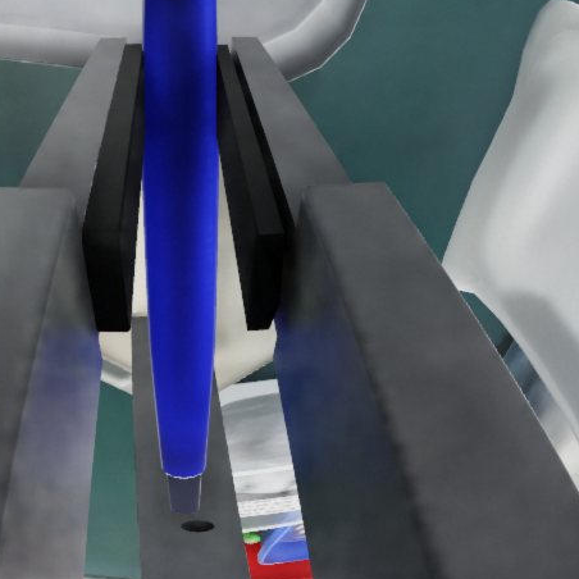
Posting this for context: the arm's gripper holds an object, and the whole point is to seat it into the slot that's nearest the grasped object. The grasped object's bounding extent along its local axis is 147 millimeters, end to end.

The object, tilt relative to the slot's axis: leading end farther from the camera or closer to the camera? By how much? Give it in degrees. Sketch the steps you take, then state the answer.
Leading end at (184, 513)
50 mm back along its center line: (182, 379)
If it were straight, that would be at (182, 429)
The difference has a component of 53.7 px farther from the camera
At about 4.44 px/mm, that's 53.7 / 4.44 = 12.1 mm
Its tail end leans asin(12.1 / 50) = 14° that way, so its leading end points closer to the camera
Answer: 14 degrees closer

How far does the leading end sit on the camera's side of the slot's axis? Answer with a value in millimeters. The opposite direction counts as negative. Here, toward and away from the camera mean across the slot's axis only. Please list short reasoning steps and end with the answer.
Leading end at (184, 513), slot at (197, 526)
Gap along the axis ≈ 10.7 mm
Pushed straight in, it lands at (185, 524)
Its miss has a component of 1.5 px farther from the camera
Scale that way ≈ 3.22 px/mm
Offset = 1.5 / 3.22 = 0.5 mm
Answer: -0.5

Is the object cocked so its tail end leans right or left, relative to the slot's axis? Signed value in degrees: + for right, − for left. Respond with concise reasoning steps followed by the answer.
Leading end at (184, 513)
50 mm back along its center line: (182, 379)
If it were straight, that would be at (182, 429)
The difference has a component of 1.1 px left
At about 5.5 px/mm, that's 1.1 / 5.5 = 0.2 mm
Its tail end leans asin(0.2 / 50) = 0° that way
Answer: 0
